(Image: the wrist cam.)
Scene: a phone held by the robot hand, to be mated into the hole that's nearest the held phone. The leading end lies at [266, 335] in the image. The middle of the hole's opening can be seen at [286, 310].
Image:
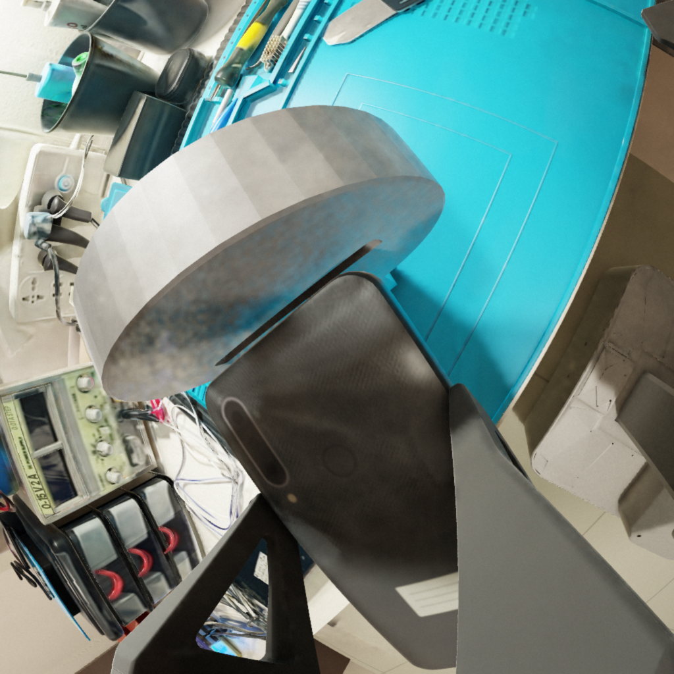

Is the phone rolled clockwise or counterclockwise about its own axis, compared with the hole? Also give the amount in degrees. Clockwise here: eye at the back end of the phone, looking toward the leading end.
0°
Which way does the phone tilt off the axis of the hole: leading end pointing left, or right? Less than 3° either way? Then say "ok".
ok
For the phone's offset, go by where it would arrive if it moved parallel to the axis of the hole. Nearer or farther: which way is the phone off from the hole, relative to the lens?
Nearer
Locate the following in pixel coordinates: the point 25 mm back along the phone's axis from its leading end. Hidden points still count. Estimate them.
[312, 405]
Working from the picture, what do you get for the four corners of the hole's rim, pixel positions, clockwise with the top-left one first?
[211, 367], [374, 237], [383, 241], [226, 362]
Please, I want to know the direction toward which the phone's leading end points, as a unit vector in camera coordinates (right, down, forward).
[-0.55, -0.83, 0.09]
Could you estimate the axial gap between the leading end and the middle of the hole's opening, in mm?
5.4
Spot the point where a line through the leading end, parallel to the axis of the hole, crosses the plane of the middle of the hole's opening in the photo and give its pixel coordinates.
[257, 320]
